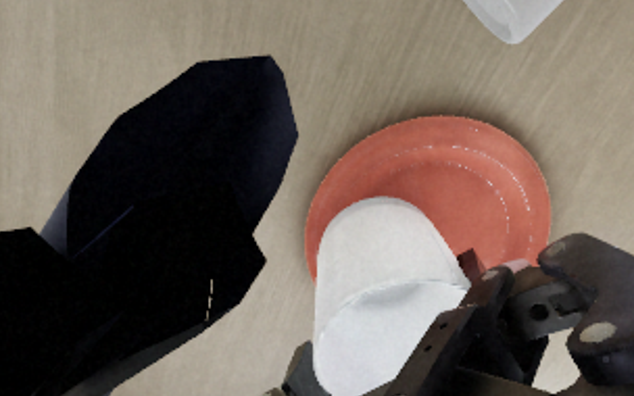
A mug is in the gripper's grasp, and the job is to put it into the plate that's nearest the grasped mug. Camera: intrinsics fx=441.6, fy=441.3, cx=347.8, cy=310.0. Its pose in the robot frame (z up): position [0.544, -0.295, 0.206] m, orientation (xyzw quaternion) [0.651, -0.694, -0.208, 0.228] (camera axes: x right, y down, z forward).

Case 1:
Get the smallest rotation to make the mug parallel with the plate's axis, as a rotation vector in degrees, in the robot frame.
[-1, 1, 0]

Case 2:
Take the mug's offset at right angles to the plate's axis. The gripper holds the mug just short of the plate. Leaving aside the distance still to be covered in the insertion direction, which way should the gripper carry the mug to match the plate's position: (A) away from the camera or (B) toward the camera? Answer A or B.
A

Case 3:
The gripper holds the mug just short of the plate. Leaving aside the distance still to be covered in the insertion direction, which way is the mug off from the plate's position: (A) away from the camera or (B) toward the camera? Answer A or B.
B

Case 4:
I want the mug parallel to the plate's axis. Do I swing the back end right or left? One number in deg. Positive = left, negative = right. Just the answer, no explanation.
+1

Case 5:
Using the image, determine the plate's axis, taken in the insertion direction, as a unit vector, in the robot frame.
[0.00, 0.00, -1.00]

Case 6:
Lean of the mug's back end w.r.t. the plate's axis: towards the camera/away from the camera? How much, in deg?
Away, 1°

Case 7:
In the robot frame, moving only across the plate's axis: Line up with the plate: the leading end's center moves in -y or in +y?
-y

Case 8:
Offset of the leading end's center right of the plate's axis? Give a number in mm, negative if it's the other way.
-27.1

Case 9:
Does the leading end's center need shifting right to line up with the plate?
Yes

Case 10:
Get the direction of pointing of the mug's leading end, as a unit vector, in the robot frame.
[0.01, 0.02, -1.00]

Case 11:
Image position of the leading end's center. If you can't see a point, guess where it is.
(377, 252)

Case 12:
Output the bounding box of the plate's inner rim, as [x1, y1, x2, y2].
[328, 148, 531, 330]

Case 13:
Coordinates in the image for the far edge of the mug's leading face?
(393, 297)

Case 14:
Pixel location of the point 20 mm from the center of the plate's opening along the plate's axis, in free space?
(436, 269)

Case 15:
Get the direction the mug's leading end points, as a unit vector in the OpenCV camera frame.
[-0.07, -0.59, 0.80]

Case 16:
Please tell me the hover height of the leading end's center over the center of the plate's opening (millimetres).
3.6 mm

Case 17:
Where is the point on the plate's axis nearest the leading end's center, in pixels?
(430, 254)

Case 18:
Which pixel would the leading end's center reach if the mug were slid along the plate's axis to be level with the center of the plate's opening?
(376, 249)

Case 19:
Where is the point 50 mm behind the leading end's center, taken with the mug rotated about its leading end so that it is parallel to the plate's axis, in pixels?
(388, 305)
